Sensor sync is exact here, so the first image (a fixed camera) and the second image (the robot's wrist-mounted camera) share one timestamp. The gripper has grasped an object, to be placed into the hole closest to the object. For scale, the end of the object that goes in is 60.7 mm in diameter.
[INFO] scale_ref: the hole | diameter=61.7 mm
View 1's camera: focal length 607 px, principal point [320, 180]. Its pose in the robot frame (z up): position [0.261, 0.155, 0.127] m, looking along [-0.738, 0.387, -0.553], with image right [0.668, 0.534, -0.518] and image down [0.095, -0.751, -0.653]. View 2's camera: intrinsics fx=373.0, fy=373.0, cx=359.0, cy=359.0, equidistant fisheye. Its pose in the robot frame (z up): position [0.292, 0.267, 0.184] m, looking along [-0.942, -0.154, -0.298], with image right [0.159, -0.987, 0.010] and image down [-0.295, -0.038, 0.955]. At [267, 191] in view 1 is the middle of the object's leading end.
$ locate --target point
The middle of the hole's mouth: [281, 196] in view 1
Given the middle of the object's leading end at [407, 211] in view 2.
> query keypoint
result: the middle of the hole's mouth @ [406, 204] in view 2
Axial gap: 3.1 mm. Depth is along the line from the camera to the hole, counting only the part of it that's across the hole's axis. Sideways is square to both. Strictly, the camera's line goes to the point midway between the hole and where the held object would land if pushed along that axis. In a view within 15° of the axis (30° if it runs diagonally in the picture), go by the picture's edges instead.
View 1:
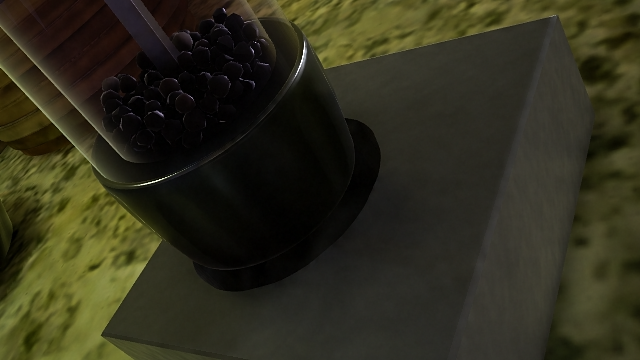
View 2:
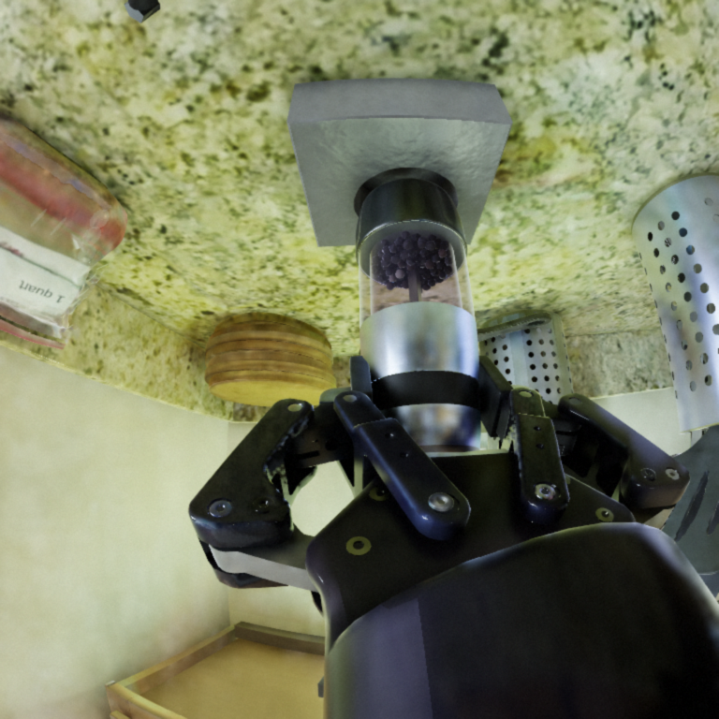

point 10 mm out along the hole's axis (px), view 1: [260, 172]
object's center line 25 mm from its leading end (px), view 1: [218, 126]
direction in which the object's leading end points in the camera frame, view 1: [0.44, 0.66, 0.61]
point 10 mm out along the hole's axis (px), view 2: [407, 217]
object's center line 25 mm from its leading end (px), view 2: [410, 242]
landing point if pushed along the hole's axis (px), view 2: [406, 207]
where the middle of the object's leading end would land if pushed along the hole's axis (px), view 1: [273, 198]

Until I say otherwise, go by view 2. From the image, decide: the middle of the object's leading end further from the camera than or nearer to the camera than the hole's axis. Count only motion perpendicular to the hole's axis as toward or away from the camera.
further

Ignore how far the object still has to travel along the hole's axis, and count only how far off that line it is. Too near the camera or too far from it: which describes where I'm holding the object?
Too far from it.

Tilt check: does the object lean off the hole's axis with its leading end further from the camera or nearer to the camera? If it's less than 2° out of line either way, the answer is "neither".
further

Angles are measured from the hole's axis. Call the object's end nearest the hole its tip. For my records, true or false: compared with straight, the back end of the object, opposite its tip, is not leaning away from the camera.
True

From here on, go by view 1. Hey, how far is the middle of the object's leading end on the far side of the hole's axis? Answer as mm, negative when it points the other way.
2

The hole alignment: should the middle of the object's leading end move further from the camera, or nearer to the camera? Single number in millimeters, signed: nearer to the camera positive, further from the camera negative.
2
